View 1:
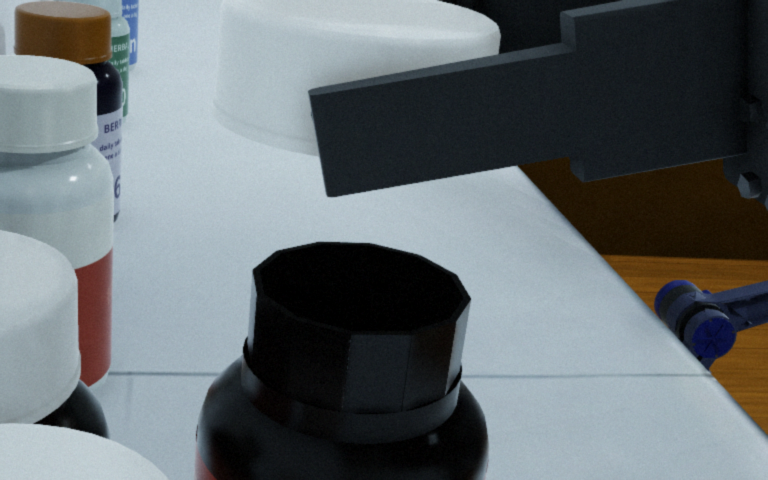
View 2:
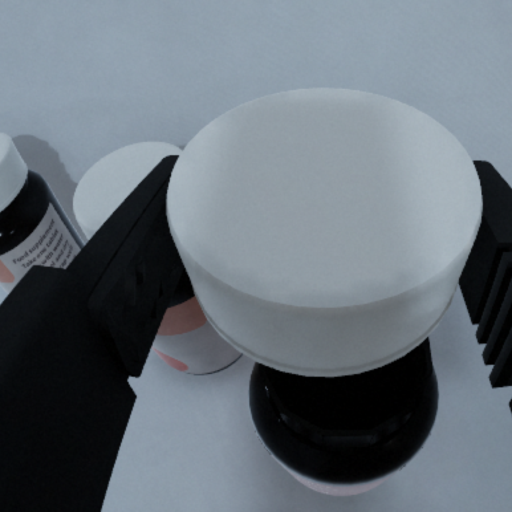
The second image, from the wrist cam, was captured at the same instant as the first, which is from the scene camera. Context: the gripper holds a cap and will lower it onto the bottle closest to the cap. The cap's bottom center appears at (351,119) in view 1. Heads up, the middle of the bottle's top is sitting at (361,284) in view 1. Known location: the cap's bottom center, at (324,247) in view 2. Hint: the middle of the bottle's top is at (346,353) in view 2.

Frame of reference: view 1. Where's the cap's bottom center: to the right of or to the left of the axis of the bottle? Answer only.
Left

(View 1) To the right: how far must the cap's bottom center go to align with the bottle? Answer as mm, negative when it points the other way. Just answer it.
5.1

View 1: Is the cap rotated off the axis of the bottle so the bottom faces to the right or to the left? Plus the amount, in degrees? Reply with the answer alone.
0°

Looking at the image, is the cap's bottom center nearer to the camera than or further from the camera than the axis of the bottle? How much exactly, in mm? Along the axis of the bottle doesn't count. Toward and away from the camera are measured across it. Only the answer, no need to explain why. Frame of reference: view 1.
5.5 mm nearer

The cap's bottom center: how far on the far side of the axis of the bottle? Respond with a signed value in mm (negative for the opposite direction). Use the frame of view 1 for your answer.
-5.5

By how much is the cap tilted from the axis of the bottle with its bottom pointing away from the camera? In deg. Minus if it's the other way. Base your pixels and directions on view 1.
-1

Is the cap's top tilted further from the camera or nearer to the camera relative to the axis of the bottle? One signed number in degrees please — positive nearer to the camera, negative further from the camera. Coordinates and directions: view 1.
-1
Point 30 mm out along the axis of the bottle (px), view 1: (379,133)
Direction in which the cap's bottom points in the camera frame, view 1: [-0.11, 0.93, 0.36]
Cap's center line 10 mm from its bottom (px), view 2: (324,209)
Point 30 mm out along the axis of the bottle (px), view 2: (349,287)
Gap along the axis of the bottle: 33.5 mm
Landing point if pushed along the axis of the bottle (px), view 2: (327,330)
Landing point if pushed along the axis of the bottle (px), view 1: (333,293)
